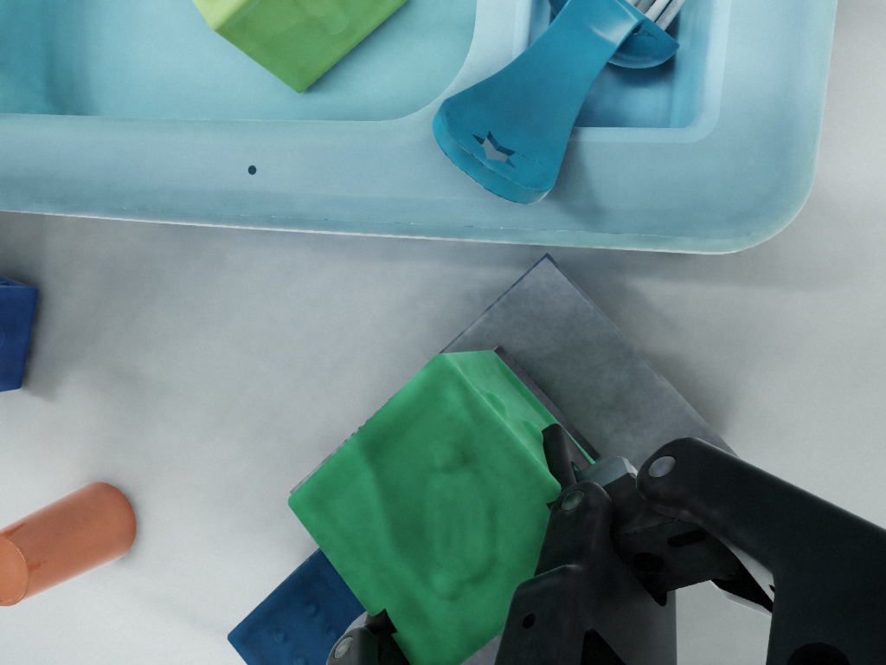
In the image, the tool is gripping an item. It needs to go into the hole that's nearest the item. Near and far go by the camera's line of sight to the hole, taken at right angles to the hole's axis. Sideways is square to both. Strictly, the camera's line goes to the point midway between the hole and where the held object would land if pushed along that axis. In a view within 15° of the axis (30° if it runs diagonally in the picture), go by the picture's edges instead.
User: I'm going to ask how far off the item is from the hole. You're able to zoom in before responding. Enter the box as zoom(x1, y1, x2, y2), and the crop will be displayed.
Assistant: zoom(280, 230, 680, 630)
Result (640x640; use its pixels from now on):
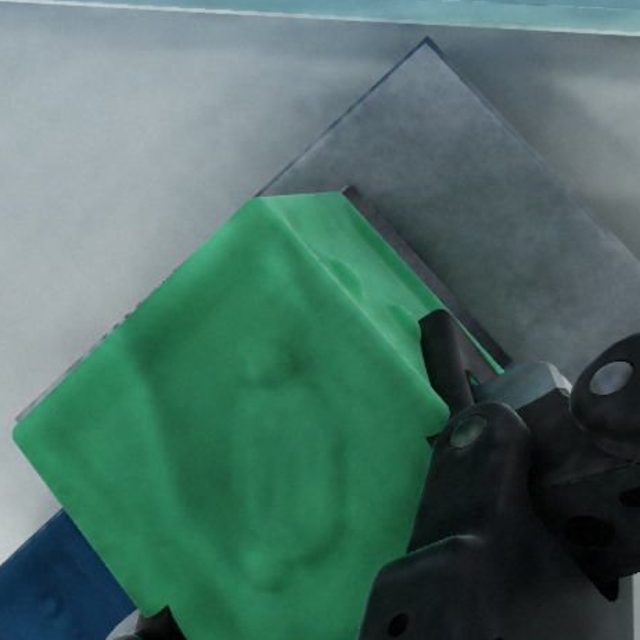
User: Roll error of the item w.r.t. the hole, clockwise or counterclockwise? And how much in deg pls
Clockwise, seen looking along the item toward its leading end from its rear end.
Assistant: Counterclockwise, 1.2°
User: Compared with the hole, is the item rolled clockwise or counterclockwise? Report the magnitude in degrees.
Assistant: Counterclockwise, 1.2°
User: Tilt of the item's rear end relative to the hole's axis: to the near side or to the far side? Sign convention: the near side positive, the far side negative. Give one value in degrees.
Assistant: 1.8
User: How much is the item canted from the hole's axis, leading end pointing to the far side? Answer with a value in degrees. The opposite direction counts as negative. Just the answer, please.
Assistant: 1.8
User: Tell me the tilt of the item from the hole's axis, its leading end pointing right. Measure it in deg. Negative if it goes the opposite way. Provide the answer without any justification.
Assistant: 5.9
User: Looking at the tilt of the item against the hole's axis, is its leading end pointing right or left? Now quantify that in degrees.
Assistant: Right, 5.9°
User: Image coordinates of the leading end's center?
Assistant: (330, 384)
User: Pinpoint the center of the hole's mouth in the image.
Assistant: (340, 370)
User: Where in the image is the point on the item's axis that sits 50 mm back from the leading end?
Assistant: (249, 462)
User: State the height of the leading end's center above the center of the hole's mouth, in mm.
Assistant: 9 mm
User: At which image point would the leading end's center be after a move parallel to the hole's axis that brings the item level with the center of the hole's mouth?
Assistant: (337, 371)
